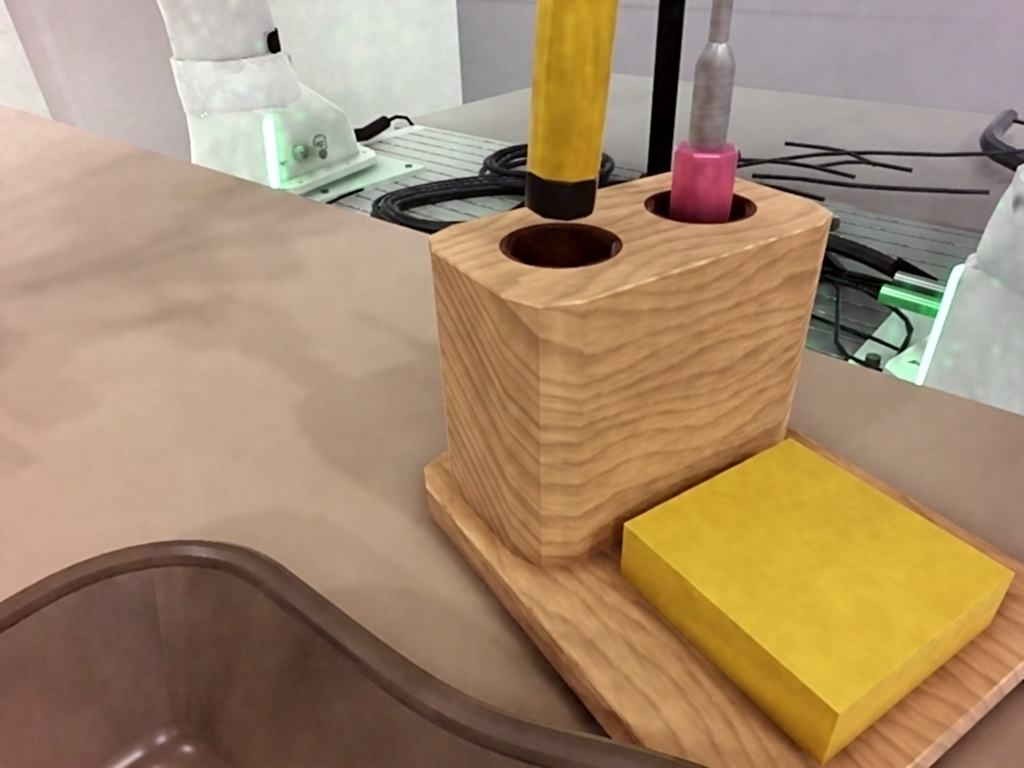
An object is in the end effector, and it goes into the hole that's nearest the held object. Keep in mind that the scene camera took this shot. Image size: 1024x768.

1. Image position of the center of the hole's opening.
[560, 244]
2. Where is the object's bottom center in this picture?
[559, 209]
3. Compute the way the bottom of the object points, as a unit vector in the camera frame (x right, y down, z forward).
[-0.05, 0.83, 0.56]
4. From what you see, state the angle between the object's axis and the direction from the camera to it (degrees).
70
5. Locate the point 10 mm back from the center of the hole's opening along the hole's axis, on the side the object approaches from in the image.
[561, 194]
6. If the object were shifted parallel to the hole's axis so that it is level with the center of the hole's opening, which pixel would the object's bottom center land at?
[559, 244]
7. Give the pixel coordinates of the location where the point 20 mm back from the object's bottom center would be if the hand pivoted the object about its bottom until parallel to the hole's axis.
[560, 100]
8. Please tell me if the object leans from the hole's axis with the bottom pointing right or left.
Left
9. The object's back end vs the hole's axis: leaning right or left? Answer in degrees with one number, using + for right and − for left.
5
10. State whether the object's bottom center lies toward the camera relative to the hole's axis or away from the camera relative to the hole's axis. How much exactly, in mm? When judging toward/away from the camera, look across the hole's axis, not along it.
0.1 mm toward
